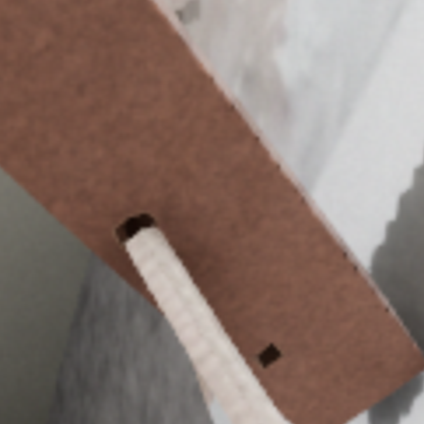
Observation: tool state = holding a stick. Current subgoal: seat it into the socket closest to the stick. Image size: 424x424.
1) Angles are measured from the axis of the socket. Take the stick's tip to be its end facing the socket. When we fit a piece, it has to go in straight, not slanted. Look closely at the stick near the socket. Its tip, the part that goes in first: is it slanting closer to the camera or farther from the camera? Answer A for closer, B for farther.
A

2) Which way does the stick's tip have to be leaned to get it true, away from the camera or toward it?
Away

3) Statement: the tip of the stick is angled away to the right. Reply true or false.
false
